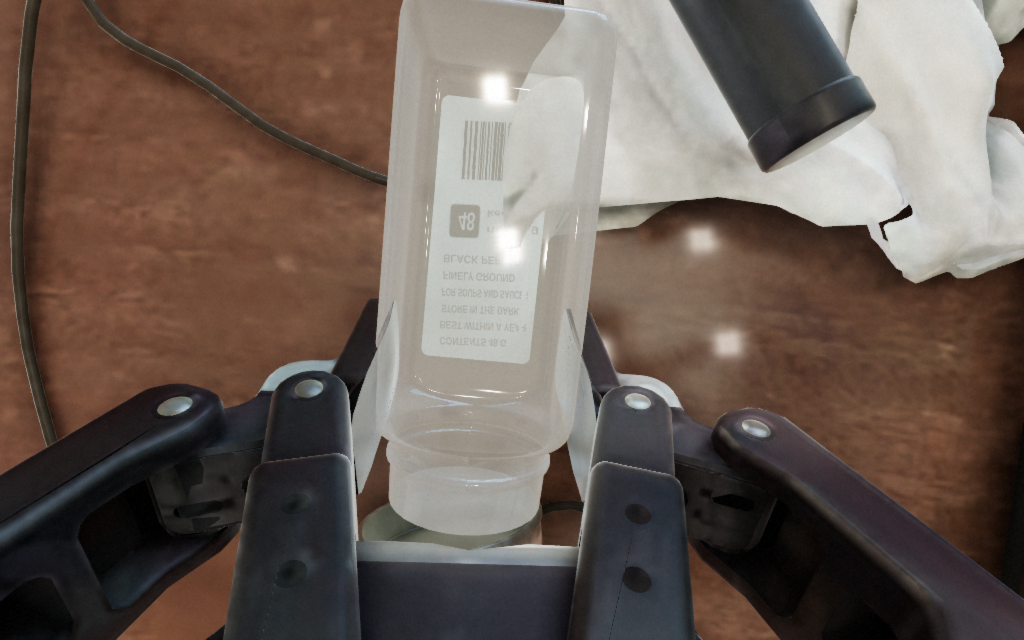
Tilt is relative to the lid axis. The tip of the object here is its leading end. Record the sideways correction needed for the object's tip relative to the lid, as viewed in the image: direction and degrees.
Right, 10°
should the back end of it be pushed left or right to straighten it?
left
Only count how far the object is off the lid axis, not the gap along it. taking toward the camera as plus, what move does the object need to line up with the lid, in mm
-2 mm
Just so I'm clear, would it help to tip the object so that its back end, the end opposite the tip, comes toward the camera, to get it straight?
No
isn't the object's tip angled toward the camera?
no
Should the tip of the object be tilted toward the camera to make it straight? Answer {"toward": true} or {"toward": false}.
{"toward": true}
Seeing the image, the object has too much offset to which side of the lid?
The right
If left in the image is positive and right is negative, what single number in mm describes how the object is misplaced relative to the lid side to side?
-4 mm
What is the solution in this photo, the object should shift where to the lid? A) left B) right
A
